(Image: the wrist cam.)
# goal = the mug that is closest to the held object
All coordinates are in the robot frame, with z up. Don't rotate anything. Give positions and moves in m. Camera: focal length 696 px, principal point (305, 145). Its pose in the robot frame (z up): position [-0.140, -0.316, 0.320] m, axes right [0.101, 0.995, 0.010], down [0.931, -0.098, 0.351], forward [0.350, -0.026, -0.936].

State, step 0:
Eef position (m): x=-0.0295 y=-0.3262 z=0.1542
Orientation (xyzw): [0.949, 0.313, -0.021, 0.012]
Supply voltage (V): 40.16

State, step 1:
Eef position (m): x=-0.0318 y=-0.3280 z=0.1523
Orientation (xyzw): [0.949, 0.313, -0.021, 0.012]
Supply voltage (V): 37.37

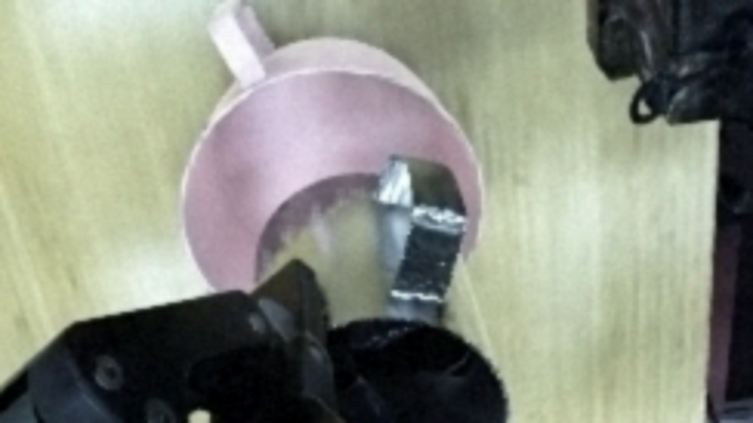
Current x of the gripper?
-0.0318 m
